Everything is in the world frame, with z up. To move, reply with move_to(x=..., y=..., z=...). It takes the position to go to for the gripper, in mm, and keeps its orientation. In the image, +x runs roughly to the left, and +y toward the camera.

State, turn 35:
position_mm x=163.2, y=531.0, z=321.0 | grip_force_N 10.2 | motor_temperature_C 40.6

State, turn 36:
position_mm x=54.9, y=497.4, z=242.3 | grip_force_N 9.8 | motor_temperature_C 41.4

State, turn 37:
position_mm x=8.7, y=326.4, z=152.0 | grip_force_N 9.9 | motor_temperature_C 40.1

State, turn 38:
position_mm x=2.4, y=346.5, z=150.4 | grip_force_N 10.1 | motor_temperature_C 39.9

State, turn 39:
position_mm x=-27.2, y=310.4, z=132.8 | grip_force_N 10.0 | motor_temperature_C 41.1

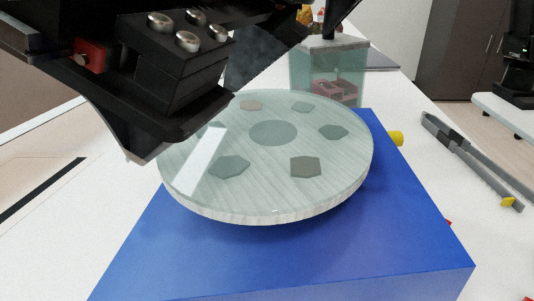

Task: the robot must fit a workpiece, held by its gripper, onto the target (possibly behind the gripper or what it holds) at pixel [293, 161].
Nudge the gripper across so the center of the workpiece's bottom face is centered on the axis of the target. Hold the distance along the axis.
move_to(x=-39.1, y=301.0, z=132.8)
